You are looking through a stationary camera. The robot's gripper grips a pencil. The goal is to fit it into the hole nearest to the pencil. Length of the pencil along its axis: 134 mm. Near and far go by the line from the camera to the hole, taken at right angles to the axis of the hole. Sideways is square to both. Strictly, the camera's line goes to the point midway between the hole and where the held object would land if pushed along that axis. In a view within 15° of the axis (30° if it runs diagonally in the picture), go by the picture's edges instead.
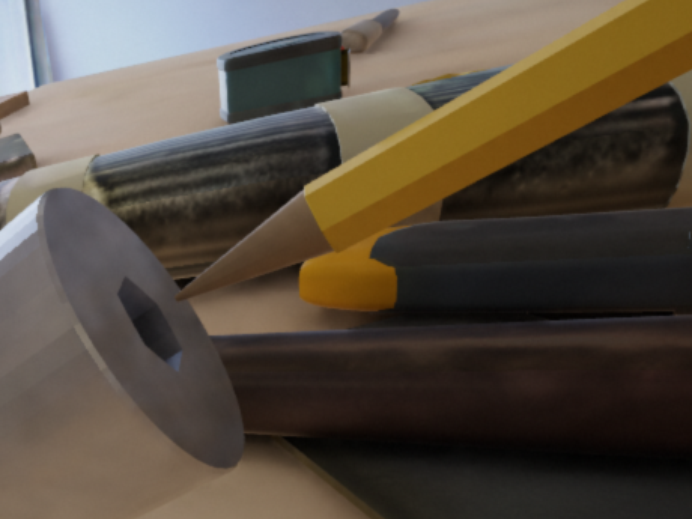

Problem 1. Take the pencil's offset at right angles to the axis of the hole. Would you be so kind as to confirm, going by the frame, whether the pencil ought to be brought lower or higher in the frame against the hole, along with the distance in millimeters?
Lower, 0.7 mm

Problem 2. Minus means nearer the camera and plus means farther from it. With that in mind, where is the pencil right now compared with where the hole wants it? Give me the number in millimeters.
+1.6 mm

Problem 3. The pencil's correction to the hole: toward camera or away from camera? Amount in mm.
Toward camera, 1.6 mm.

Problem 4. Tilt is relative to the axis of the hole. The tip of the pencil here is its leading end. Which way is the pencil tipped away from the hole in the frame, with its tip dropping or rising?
rising

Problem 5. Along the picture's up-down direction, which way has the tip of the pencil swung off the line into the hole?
Upward

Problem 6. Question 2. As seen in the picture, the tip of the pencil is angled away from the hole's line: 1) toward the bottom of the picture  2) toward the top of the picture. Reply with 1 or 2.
2
